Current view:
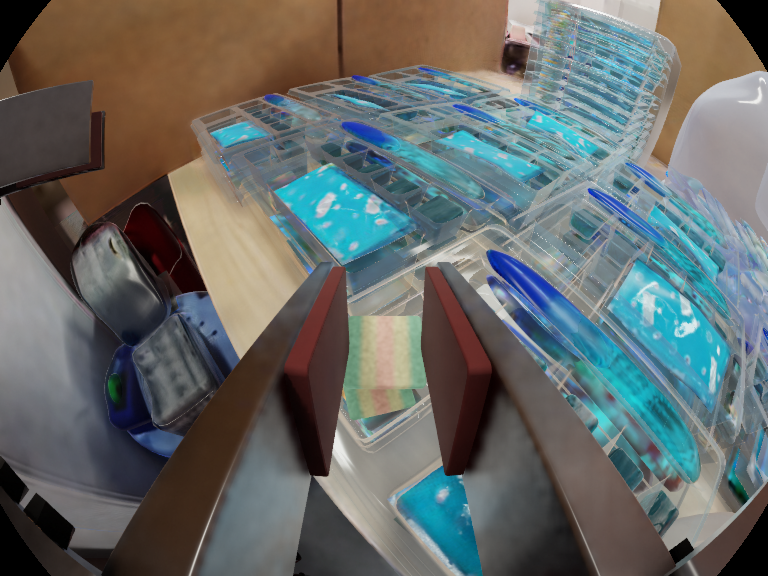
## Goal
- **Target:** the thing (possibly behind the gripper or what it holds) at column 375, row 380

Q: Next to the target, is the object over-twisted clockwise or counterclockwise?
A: clockwise
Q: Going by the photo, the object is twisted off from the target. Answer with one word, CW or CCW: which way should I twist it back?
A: CCW
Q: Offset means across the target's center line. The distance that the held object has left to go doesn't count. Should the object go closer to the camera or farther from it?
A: Closer
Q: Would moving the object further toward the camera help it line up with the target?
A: Yes
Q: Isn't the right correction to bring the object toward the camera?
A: Yes
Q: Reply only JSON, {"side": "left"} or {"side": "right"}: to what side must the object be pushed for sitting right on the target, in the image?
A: {"side": "left"}
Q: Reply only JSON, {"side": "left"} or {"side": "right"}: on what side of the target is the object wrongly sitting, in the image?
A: {"side": "right"}
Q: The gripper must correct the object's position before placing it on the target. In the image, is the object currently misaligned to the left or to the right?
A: To the right
